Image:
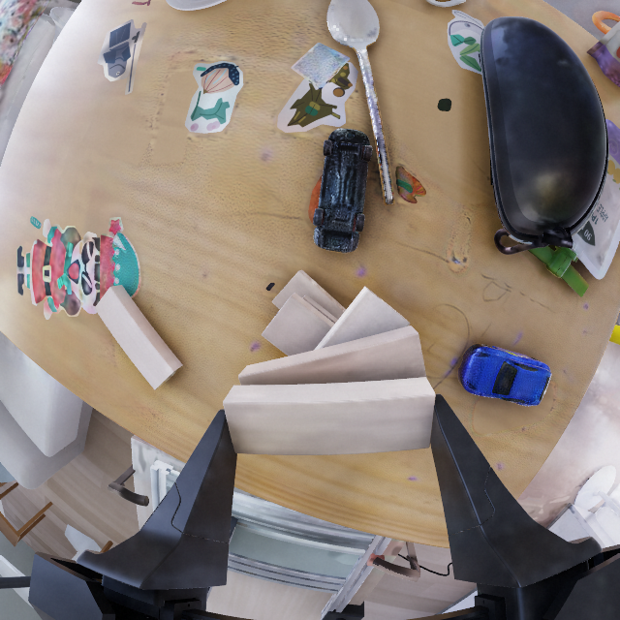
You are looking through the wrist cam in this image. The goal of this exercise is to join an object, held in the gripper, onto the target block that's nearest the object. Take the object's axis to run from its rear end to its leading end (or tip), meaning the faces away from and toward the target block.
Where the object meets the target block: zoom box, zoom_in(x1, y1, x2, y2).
zoom_in(180, 230, 490, 540)
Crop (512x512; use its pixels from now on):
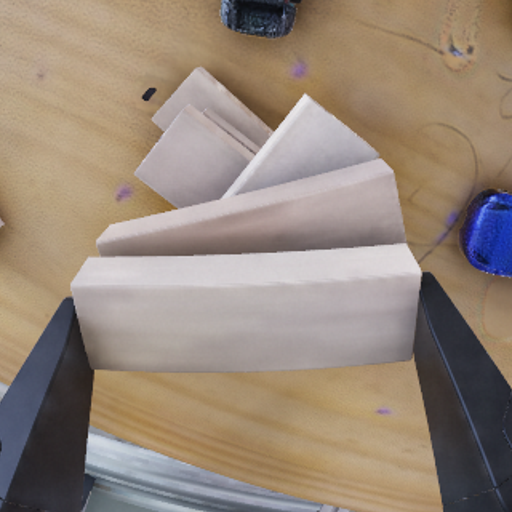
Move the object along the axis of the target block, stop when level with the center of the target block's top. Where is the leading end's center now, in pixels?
[248, 288]
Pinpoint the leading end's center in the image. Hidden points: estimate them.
[247, 297]
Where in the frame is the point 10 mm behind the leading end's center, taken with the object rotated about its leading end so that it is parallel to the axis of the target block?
[246, 317]
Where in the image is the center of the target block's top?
[252, 255]
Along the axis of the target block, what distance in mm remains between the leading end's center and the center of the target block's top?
5.1 mm
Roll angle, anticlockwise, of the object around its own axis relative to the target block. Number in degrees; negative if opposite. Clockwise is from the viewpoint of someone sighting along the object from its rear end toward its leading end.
-11
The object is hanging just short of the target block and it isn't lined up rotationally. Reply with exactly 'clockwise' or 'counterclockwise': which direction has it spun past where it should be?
clockwise
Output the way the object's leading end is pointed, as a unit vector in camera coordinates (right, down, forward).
[0.08, -0.24, 0.97]
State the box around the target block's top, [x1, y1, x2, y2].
[93, 168, 411, 326]
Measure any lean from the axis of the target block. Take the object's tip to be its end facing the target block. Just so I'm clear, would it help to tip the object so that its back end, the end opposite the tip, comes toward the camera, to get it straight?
Yes
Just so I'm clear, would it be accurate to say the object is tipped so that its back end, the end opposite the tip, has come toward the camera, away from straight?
No
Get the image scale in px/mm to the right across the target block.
4.1
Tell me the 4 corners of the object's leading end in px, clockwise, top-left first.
[88, 255], [405, 241], [398, 328], [105, 337]
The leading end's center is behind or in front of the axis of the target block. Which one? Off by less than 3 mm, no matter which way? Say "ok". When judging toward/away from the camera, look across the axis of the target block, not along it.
Behind
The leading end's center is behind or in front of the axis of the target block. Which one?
Behind
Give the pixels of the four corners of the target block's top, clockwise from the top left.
[93, 240], [394, 168], [411, 263], [124, 326]
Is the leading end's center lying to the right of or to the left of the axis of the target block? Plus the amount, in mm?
Left, 0.3 mm
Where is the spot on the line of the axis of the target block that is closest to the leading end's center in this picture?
[251, 263]
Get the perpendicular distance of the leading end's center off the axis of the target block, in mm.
8.9 mm
